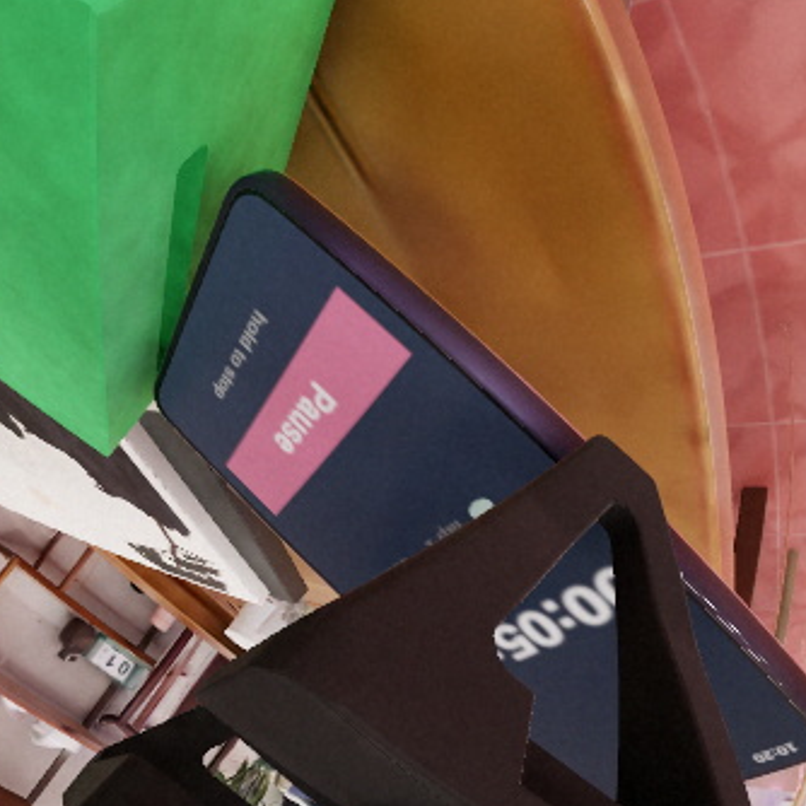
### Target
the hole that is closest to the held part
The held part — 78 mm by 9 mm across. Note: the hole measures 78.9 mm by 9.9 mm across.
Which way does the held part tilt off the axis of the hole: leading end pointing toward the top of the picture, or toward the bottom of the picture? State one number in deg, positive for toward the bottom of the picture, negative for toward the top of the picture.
-11.6
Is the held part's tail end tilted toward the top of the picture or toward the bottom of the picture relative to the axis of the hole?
Down
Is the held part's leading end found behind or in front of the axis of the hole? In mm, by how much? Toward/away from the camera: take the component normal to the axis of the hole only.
Behind, 2.6 mm
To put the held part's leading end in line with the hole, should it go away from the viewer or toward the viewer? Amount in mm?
Toward, 2.6 mm
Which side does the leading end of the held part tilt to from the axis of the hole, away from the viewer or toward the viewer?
Away
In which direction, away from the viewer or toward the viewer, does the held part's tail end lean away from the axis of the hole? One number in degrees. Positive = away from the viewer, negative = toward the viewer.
-7.5
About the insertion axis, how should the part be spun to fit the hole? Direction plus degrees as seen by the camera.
CCW 13.2°
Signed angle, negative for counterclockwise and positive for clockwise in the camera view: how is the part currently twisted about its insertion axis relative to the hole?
13.2°
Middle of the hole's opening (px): (176, 283)
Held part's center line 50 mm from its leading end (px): (360, 456)
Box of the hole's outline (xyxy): [156, 144, 205, 377]
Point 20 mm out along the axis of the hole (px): (253, 330)
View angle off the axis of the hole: 73.9°
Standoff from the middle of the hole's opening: 4.2 mm
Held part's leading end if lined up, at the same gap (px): (192, 293)
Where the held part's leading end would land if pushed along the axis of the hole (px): (178, 286)
